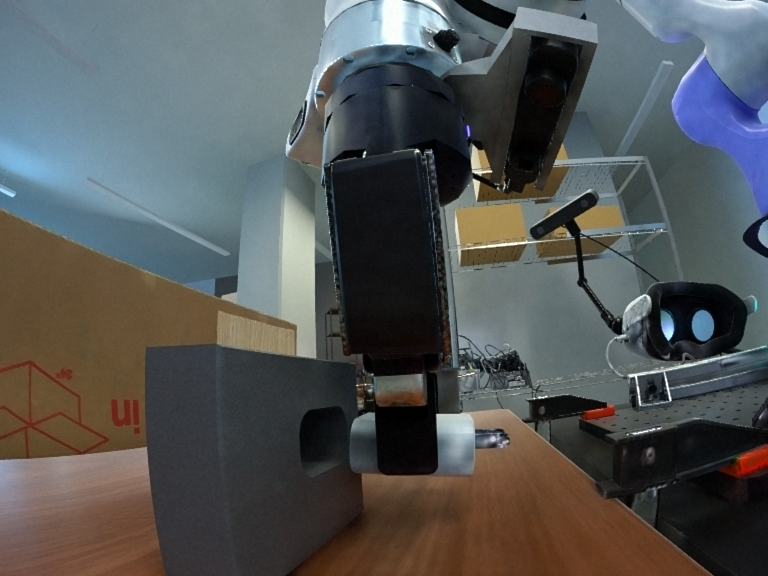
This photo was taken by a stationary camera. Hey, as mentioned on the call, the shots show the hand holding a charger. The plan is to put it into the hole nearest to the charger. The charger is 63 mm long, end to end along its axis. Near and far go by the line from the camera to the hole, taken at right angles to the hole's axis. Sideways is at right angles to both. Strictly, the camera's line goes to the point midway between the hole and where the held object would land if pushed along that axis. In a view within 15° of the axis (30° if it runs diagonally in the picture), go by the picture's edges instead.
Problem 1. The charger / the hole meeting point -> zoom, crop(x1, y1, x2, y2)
crop(200, 230, 530, 560)
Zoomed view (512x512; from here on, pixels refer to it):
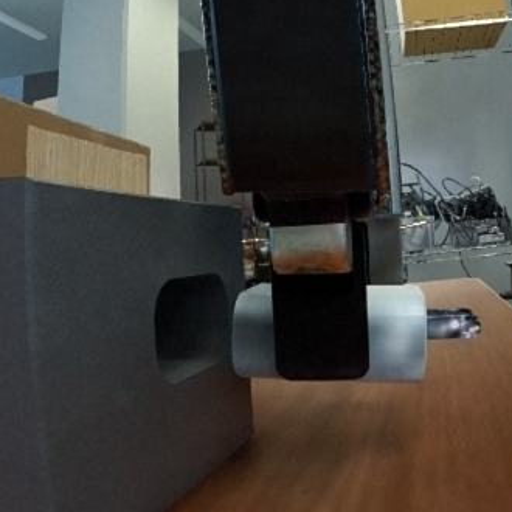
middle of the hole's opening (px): (196, 324)
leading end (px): (249, 326)
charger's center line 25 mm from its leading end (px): (338, 330)
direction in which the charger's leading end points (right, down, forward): [-0.99, 0.02, 0.17]
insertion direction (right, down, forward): [-0.95, 0.13, 0.27]
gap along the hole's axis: 4 mm
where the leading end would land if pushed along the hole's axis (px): (234, 326)

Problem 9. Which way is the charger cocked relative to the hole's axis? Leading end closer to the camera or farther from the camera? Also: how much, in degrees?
8° closer

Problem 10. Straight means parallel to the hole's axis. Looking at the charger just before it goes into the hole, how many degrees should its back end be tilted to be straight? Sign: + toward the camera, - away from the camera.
+8°

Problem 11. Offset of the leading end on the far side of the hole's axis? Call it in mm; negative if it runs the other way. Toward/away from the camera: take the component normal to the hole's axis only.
25

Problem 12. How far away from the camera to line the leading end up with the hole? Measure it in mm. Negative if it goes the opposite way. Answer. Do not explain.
-25

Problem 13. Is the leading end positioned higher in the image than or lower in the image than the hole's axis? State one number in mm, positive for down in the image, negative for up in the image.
0

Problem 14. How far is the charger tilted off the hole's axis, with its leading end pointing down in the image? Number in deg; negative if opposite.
-3
